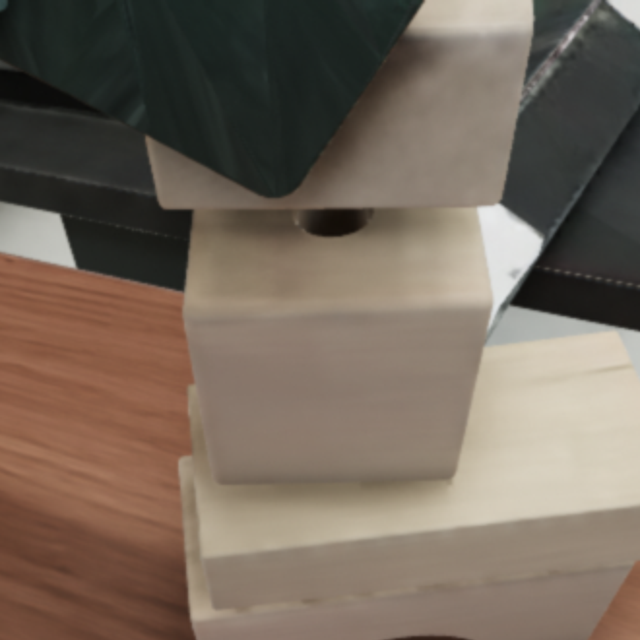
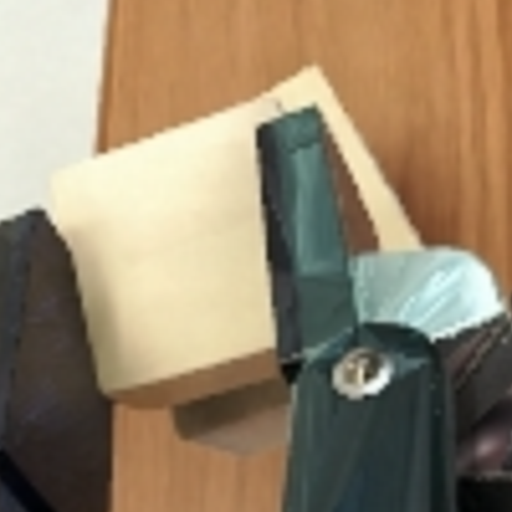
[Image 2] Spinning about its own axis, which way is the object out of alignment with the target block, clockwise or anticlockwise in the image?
It's out clockwise.
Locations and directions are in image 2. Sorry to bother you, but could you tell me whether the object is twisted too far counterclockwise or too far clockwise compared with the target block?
Clockwise
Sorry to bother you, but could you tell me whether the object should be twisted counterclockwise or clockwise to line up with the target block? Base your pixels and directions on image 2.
Counterclockwise
